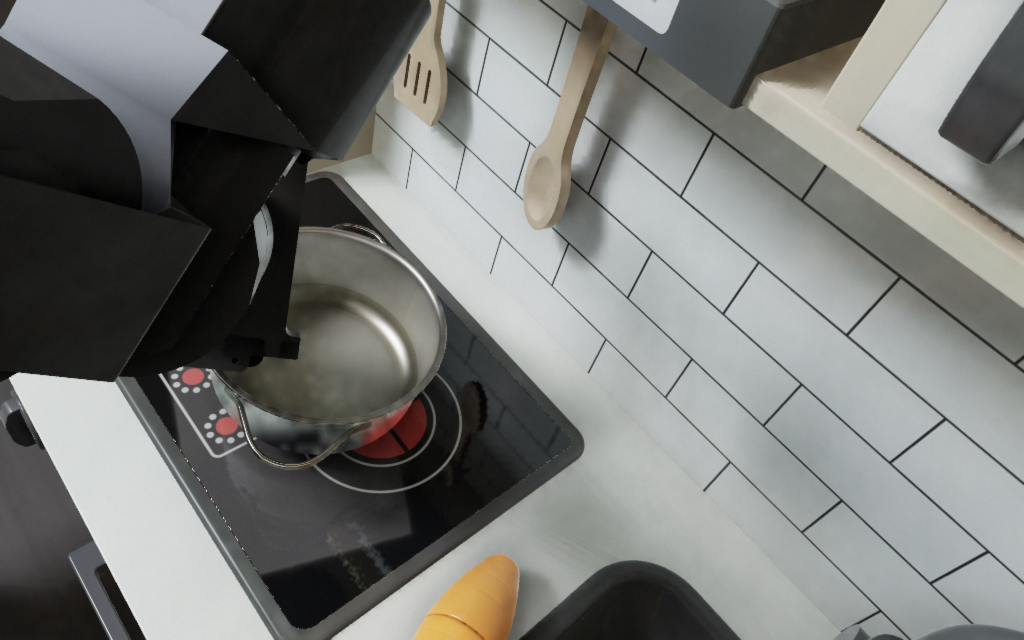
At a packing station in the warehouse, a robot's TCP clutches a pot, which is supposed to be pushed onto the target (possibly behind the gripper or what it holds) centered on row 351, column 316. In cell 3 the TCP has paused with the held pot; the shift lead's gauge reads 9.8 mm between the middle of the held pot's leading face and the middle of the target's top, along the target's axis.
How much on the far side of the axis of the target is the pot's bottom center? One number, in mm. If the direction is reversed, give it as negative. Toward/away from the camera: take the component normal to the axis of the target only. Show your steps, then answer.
Bottom at [317, 372], target at [316, 351]
Gap along the axis ≈ 9.8 mm
Pushed straight on, it lands at [316, 382]
Its miss has a component of 31.0 px towards the camera
Scale that way ≈ 1.43 px/mm
Offset = 31.0 / 1.43 = 21.7 mm
Answer: -21.7
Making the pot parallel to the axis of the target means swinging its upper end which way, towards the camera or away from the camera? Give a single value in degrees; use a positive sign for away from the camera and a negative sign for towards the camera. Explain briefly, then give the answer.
If it were straight, the pot would be seen about 35° from end-on
It's seen about 33° from end-on
Its upper end leans 35 - 33 = 2° towards the camera, so its bottom points away from the camera
Answer: 2
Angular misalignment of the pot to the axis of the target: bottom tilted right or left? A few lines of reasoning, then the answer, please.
Bottom at [317, 372]
50 mm back along its center line: [327, 318]
If it were straight, that would be at [318, 313]
The difference has a component of 8.8 px right
At about 2.08 px/mm, that's 8.8 / 2.08 = 4.2 mm
Its upper end leans asin(4.2 / 50) = 5° that way, so its bottom points left
Answer: Left
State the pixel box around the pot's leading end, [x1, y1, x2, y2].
[223, 303, 402, 450]
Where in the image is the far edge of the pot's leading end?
[319, 303]
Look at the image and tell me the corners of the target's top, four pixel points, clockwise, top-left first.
[59, 260], [327, 175], [575, 442], [298, 639]
